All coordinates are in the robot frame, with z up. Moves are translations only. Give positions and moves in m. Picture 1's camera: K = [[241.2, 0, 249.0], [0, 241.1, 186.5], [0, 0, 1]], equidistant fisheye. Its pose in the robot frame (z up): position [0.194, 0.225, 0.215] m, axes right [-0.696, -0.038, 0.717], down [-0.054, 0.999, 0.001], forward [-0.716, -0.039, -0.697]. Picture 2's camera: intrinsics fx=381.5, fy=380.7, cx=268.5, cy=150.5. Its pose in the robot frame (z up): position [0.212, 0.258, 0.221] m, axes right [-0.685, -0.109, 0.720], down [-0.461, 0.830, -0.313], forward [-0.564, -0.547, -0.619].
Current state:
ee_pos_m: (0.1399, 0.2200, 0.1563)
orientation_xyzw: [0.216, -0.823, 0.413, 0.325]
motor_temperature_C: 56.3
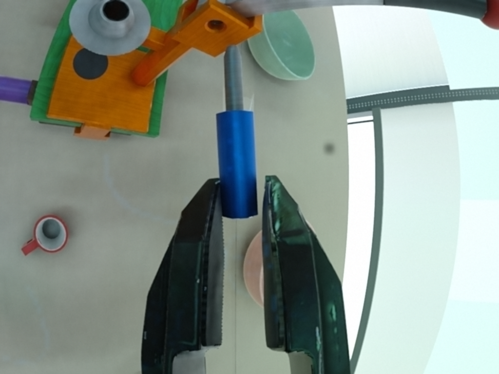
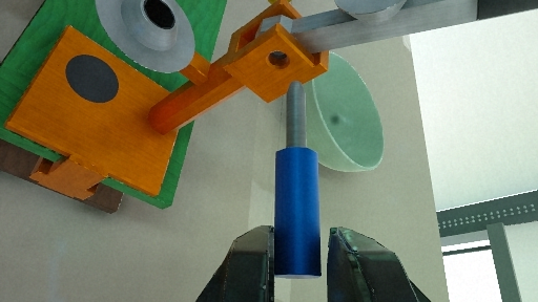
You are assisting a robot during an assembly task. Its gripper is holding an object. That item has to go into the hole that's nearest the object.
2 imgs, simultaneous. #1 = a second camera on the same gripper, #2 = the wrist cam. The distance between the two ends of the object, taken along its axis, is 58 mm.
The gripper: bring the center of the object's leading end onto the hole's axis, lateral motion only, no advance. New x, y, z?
(0.1443, 0.2199, 0.1510)
